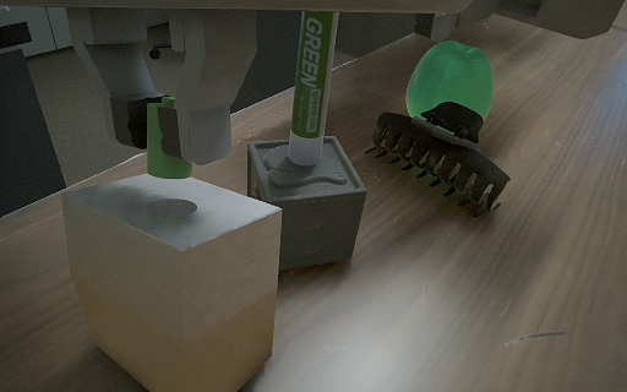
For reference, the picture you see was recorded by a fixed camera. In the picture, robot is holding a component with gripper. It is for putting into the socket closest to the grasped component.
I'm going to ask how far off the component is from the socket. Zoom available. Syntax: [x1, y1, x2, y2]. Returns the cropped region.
[80, 20, 300, 240]
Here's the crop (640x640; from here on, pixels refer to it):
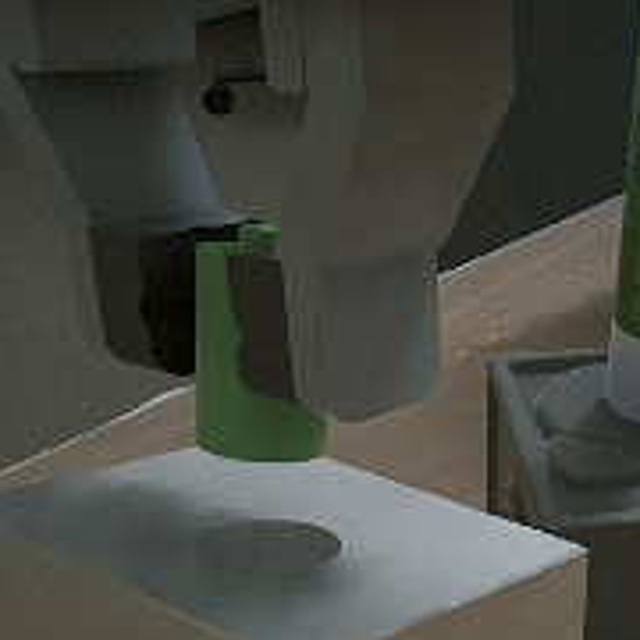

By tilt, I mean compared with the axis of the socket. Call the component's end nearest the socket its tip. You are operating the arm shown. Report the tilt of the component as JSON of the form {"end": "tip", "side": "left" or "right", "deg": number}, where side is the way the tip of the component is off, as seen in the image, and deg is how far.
{"end": "tip", "side": "left", "deg": 5}

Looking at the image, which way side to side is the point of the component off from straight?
Left

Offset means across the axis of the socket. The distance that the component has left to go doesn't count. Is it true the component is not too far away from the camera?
No

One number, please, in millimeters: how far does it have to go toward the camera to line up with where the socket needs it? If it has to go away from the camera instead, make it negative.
+6.4 mm

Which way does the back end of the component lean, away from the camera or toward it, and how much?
Away from the camera, 3 degrees.

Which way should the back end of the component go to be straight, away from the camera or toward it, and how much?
Toward the camera, 3 degrees.

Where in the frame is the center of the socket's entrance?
(265, 546)

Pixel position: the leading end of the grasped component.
(261, 447)

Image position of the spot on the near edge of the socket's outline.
(266, 575)

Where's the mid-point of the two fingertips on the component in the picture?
(259, 389)

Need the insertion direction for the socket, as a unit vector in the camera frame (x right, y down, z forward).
[-0.08, 0.94, 0.34]

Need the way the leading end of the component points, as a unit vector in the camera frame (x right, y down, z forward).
[-0.14, 0.95, 0.26]

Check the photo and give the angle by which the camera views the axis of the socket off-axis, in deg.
68°

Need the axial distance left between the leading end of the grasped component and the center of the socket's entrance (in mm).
10.6 mm

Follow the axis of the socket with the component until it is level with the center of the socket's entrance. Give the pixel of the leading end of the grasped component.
(263, 527)

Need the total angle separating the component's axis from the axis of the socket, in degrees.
6°
